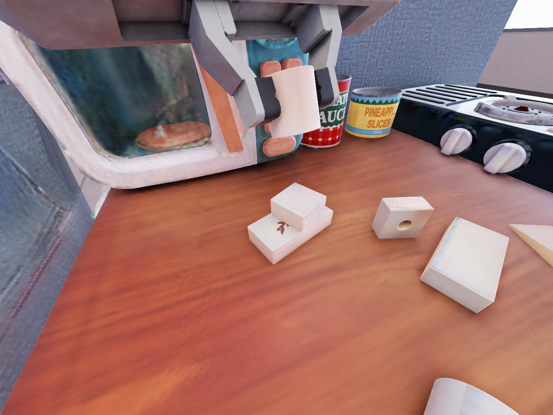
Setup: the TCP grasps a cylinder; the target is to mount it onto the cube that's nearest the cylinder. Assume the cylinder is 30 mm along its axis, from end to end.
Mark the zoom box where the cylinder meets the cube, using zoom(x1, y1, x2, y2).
zoom(200, 0, 450, 250)
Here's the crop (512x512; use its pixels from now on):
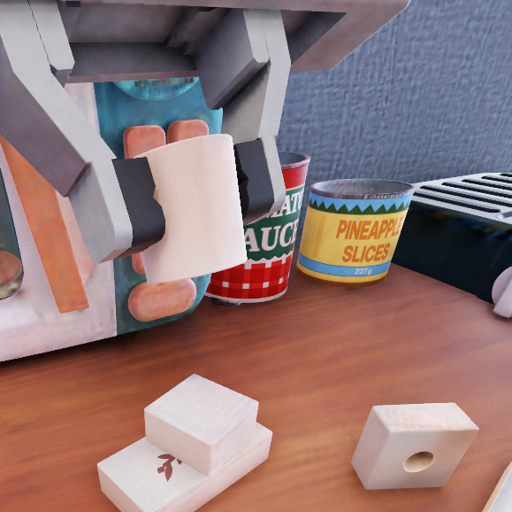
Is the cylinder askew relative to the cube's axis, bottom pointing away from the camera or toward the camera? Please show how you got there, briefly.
If it were straight, the cylinder would be seen about 70° from end-on
It's seen about 85° from end-on
Its top leans 85 - 70 = 15° away from the camera, so its bottom points toward the camera
Answer: toward
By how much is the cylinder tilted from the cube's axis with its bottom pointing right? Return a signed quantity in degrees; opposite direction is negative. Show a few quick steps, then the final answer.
Bottom at (196, 271)
20 mm back along its center line: (183, 194)
If it were straight, that would be at (198, 193)
The difference has a component of 16.5 px left
At about 3.8 px/mm, that's 16.5 / 3.8 = 4.3 mm
Its top leans asin(4.3 / 20) = 12° that way, so its bottom points right
Answer: 12
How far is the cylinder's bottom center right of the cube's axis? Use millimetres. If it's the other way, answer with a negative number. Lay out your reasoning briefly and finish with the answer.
Bottom at (196, 271), cube at (201, 404)
Gap along the axis ≈ 45.9 mm
Pushed straight on, it lands at (192, 399)
Its miss has a component of 9.6 px left
Scale that way ≈ 2.81 px/mm
Offset = 9.6 / 2.81 = 3.4 mm
Answer: -3.4
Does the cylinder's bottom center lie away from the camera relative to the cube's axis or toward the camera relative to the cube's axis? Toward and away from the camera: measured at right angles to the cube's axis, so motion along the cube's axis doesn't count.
away
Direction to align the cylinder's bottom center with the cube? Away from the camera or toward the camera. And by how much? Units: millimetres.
toward, 3.3 mm
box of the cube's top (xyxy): [142, 372, 260, 445]
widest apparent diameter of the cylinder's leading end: 102 px
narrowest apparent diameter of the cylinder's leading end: 10 px
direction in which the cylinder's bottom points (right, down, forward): [0.22, 0.89, 0.40]
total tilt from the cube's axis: 19 degrees
